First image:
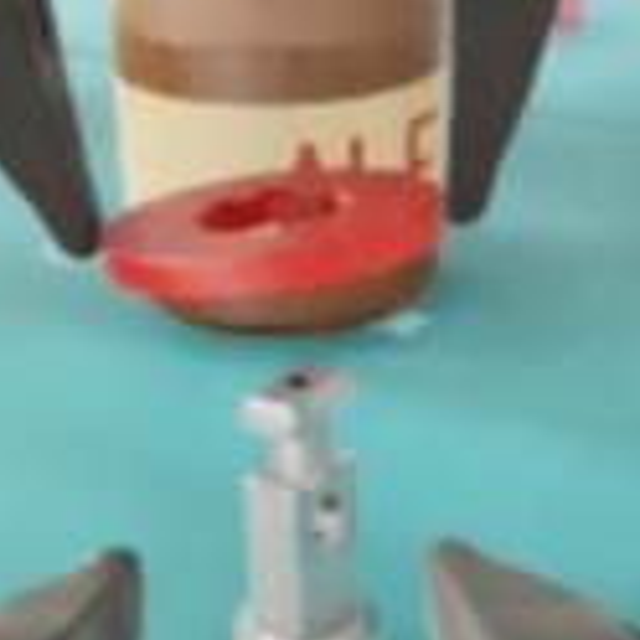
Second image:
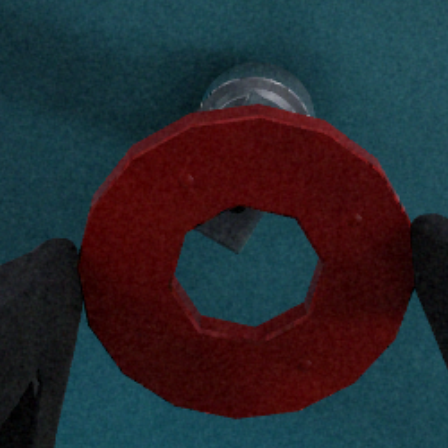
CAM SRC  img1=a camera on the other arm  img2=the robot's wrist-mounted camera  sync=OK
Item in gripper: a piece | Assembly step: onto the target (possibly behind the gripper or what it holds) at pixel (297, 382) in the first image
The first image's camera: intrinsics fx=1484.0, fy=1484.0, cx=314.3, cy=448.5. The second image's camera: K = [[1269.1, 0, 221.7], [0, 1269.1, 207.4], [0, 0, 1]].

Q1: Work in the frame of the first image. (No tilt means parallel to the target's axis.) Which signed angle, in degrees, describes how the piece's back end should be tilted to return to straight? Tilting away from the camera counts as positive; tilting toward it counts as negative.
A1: -7°

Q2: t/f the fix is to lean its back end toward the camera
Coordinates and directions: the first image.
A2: true

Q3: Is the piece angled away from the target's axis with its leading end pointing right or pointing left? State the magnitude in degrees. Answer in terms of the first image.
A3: 5 deg right

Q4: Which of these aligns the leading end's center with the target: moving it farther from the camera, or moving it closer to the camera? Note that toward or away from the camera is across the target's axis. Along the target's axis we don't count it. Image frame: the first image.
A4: Closer

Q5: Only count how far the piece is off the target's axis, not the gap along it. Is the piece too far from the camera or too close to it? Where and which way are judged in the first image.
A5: Too far from the camera, by 2.2 mm.
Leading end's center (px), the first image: [274, 246]
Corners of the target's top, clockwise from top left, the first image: [243, 395], [303, 356], [350, 369], [292, 410]
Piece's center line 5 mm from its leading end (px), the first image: [269, 208]
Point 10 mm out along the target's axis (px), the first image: [295, 313]
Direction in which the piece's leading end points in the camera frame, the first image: [0.12, 0.91, 0.39]
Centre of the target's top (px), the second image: [236, 203]
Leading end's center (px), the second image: [245, 259]
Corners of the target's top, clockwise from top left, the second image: [237, 152], [283, 180], [235, 253], [190, 227]
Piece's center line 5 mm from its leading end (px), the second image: [247, 277]
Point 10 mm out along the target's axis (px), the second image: [231, 225]
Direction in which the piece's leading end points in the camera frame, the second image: [-0.02, -0.41, 0.91]
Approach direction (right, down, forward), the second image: [0.08, -0.30, 0.95]
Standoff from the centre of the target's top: 18.3 mm
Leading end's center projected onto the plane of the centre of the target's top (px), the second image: [254, 217]
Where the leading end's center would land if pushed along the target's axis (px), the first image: [279, 375]

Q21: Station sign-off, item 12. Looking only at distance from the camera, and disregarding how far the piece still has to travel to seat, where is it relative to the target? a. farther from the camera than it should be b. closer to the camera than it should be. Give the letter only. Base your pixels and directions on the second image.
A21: a

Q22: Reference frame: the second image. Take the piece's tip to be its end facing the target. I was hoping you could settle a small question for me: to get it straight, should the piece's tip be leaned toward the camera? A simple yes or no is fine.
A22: No

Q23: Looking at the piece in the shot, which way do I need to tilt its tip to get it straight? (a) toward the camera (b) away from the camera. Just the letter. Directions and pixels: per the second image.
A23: b
